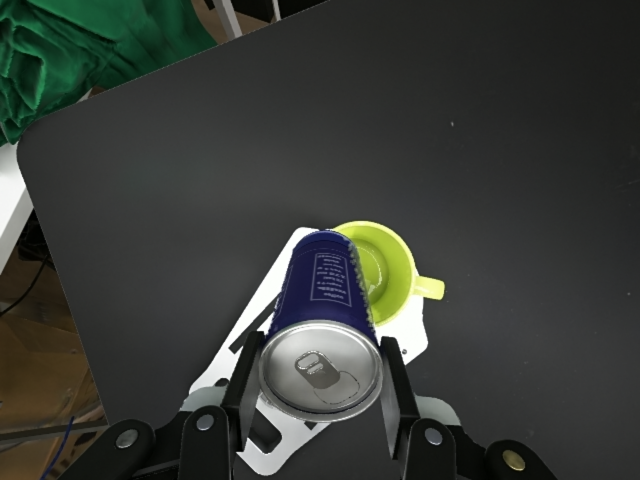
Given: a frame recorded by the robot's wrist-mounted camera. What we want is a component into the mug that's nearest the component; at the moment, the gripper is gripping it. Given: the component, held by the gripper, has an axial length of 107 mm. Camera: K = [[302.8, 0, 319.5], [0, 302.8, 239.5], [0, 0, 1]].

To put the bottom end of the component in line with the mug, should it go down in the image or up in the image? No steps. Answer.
Down
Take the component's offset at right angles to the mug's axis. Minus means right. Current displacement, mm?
29.0 mm
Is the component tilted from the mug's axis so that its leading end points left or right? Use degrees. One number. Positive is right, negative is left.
1
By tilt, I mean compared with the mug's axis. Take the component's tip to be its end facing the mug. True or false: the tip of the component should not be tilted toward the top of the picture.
True
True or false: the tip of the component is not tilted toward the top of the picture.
False
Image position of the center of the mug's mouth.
[362, 274]
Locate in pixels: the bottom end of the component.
[325, 262]
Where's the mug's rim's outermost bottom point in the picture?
[362, 325]
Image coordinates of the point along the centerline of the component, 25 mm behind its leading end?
[324, 278]
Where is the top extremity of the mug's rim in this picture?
[361, 224]
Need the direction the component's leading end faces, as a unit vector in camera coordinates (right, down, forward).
[0.03, -0.36, 0.93]
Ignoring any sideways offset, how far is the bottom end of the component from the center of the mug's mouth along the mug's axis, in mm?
Can't tell exactly from nearly end-on: probably 0 to 26 mm. A side view would help.
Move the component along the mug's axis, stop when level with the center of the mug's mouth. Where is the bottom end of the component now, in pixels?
[325, 263]
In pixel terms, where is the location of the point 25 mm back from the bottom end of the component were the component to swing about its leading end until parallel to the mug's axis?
[325, 260]
